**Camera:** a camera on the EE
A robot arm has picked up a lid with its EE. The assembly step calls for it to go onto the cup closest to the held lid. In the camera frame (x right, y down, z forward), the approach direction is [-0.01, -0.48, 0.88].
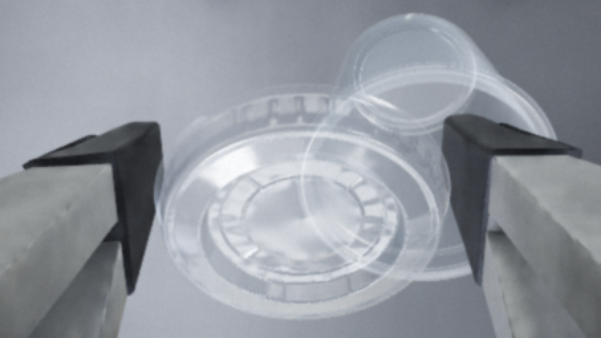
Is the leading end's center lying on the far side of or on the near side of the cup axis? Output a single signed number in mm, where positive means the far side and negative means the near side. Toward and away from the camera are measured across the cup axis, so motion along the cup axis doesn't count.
-1.6

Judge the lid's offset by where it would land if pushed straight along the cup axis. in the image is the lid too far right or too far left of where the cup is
too far left

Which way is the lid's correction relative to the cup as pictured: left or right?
Right

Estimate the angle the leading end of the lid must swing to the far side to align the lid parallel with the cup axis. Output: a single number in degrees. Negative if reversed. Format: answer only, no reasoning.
9

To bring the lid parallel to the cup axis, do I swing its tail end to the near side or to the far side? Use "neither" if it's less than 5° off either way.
near side

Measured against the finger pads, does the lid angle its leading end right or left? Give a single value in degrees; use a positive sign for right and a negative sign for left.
0

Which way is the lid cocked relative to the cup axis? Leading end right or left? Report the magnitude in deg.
left, 1°

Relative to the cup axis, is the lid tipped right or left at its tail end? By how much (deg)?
right, 1°
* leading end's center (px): (303, 198)
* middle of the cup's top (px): (428, 182)
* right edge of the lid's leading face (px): (451, 187)
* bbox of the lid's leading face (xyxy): [154, 84, 450, 293]
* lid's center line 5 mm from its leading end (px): (303, 221)
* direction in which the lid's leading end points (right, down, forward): [-0.04, -0.61, 0.79]
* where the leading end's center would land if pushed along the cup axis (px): (303, 182)
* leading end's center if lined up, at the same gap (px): (431, 198)
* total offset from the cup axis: 20.5 mm
